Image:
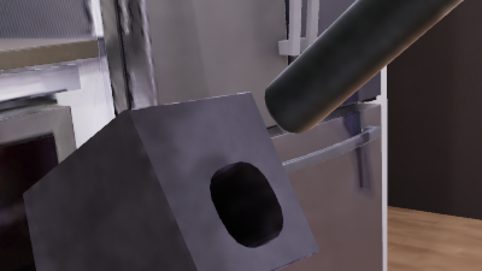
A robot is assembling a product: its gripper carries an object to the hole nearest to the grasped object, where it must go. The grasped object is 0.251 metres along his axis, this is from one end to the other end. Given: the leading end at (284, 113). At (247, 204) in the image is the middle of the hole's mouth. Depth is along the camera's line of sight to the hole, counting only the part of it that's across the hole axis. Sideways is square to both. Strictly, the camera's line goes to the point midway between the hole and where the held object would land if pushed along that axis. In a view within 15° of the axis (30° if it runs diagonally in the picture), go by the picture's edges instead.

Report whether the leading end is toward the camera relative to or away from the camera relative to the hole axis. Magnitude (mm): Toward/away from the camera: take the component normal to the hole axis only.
toward, 0.2 mm
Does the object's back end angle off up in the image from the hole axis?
yes
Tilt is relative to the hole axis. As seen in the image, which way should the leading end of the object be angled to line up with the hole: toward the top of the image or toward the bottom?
top
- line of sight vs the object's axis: 53°
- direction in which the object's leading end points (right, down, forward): [-0.60, 0.40, 0.70]
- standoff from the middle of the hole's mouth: 14.6 mm
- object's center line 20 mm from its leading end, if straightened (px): (398, 38)
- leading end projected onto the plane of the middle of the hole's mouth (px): (217, 156)
